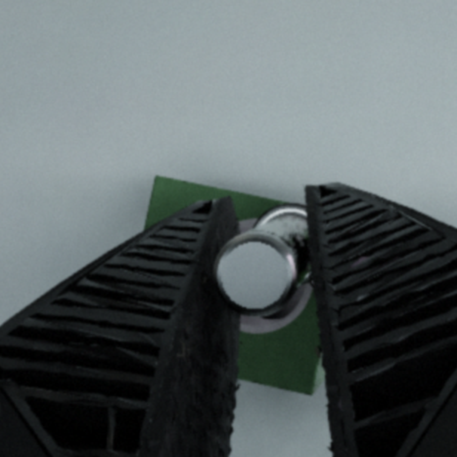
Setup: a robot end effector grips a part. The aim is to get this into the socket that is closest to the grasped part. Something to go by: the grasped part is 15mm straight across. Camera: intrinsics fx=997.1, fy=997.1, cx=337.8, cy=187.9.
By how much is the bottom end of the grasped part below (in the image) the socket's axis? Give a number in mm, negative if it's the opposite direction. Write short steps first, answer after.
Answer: Leading end at [291, 244], socket at [257, 275]
Gap along the axis ≈ 2.5 mm
Pushed straight in, it lands at [293, 244]
Its miss has a component of 31.7 px up in the image
Scale that way ≈ 5.45 px/mm
Offset = 31.7 / 5.45 = 5.8 mm
Answer: -5.8
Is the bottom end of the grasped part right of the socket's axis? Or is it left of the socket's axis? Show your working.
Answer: Leading end at [291, 244], socket at [257, 275]
Gap along the axis ≈ 2.5 mm
Pushed straight in, it lands at [293, 244]
Its miss has a component of 36.2 px right
Scale that way ≈ 5.39 px/mm
Offset = 36.2 / 5.39 = 6.7 mm
Answer: right
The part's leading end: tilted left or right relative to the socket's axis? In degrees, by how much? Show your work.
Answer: Leading end at [291, 244]
50 mm back along its center line: [261, 269]
If it were straight, that would be at [239, 242]
The difference has a component of 21.7 px right
At about 7.53 px/mm, that's 21.7 / 7.53 = 2.9 mm
Its tail end leans asin(2.9 / 50) = 3° that way, so its leading end points left
Answer: left, 3°
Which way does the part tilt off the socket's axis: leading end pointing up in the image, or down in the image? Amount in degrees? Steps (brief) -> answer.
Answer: Leading end at [291, 244]
50 mm back along its center line: [261, 269]
If it were straight, that would be at [239, 242]
The difference has a component of 27.7 px down in the image
At about 7.64 px/mm, that's 27.7 / 7.64 = 3.6 mm
Its tail end leans asin(3.6 / 50) = 4° that way, so its leading end points up in the image
Answer: up, 4°
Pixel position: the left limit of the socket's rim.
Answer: [207, 275]
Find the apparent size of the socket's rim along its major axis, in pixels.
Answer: 101 px
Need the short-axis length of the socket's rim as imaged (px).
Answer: 98 px
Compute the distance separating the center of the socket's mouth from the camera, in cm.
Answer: 18.5 cm
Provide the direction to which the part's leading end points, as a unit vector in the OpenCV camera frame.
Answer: [0.03, -0.01, 1.00]
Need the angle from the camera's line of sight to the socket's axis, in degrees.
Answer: 10°
